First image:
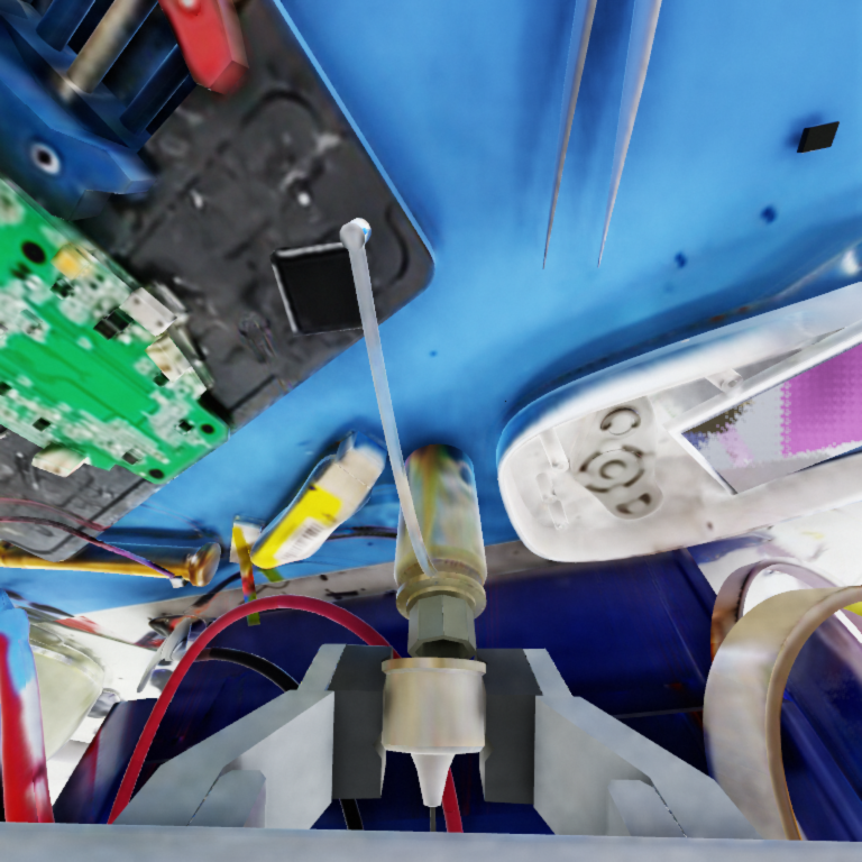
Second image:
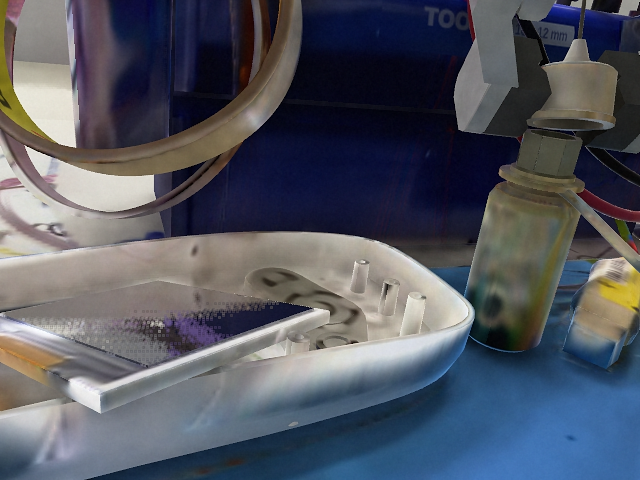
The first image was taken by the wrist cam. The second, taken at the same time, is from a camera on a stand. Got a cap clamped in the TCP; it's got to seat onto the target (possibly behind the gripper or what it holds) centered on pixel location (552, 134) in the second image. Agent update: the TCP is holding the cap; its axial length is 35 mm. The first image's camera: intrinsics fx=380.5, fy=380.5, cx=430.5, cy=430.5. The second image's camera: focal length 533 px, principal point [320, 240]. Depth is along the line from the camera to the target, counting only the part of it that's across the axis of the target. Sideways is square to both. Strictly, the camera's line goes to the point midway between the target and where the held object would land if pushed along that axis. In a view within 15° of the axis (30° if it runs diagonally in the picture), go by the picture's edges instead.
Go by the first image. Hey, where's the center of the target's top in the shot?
[442, 652]
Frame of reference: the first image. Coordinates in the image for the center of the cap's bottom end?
[433, 664]
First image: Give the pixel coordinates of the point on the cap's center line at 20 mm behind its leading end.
[432, 811]
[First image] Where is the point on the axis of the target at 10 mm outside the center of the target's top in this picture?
[443, 711]
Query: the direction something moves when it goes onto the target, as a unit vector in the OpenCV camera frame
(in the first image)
[0.00, -0.59, 0.81]
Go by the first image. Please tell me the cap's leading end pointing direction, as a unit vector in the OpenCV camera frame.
[0.02, -0.79, 0.61]
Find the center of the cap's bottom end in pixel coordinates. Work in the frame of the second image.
[567, 124]
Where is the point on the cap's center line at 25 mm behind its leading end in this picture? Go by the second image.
[583, 14]
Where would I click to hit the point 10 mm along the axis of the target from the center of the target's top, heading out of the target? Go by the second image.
[564, 91]
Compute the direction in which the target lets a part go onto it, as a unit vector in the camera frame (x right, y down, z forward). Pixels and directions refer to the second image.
[-0.12, 0.92, 0.37]
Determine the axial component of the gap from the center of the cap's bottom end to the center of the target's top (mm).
3 mm
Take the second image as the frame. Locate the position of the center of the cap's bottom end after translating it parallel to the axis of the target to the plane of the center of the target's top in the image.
[563, 137]
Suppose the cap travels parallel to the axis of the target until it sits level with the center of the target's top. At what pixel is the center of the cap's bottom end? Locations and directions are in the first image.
[433, 647]
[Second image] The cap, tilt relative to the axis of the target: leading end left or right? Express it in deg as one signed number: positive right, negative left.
+7.4
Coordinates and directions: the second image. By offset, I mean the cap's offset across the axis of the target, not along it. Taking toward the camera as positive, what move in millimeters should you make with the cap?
-1 mm
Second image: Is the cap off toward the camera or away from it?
toward
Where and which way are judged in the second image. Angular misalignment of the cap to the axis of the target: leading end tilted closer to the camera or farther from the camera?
Closer
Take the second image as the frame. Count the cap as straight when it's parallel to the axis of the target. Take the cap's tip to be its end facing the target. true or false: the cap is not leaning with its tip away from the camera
true
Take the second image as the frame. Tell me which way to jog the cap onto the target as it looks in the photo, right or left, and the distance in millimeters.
Left, 2 millimeters
